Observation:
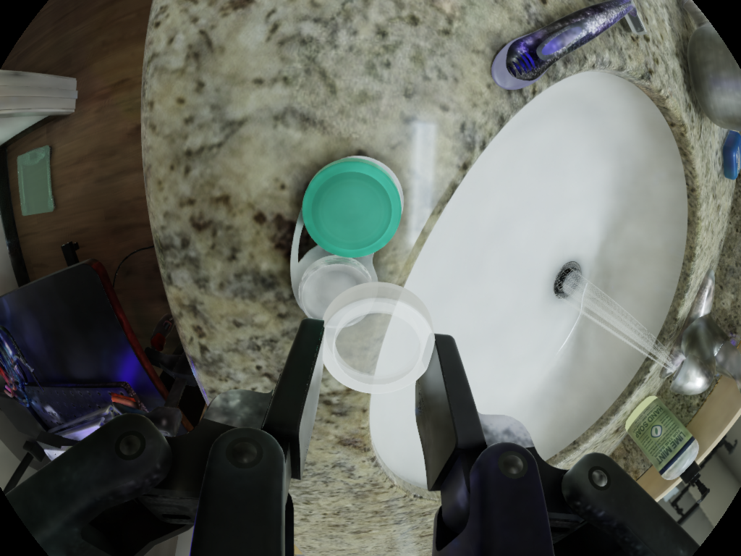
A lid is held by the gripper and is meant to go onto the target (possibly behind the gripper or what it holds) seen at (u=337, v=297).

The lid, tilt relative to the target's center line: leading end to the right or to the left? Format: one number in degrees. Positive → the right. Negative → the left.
8

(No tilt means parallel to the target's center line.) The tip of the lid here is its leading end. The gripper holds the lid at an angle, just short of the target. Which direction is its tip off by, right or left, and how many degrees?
Right, 8 degrees

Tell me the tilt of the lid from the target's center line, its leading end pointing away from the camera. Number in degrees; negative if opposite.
7

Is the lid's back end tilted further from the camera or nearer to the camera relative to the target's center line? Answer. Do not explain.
Nearer
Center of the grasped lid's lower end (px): (377, 334)
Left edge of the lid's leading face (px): (322, 341)
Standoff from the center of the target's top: 24.5 mm
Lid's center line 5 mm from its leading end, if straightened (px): (380, 345)
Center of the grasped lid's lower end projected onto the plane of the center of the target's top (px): (365, 294)
